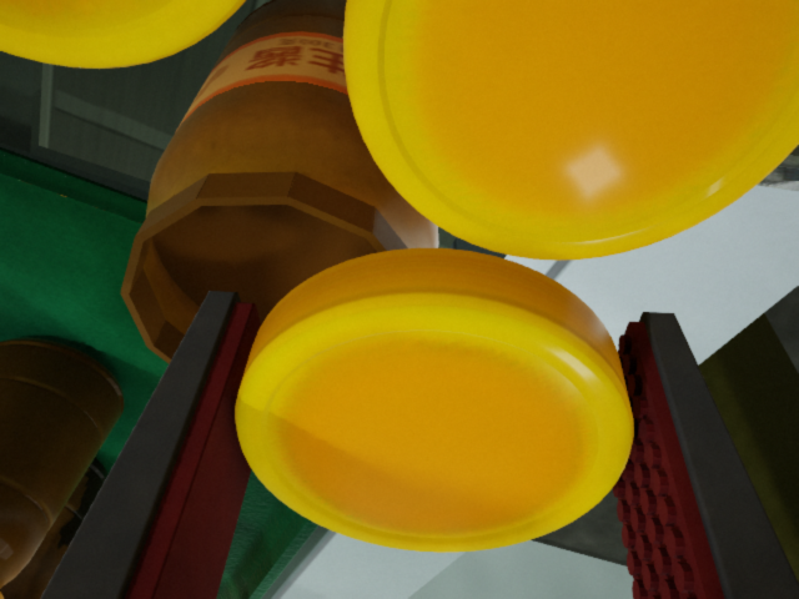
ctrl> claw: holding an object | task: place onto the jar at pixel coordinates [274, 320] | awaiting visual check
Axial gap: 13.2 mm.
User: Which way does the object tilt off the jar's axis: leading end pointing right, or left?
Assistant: right

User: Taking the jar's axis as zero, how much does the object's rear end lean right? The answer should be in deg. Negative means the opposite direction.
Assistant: -1.9

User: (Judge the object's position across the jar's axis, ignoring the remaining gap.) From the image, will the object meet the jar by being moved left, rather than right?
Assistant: Yes

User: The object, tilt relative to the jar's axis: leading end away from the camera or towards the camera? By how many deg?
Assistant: away, 3.3°
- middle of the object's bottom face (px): (431, 398)
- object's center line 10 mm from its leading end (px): (429, 450)
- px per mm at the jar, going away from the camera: 4.0
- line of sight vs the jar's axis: 46.9°
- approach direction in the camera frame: [0.05, -0.68, 0.73]
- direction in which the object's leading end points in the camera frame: [0.07, -0.63, 0.77]
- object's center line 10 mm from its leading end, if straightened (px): (431, 452)
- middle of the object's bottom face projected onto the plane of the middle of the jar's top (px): (431, 339)
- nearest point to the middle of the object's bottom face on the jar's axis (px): (258, 379)
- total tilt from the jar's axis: 3.8°
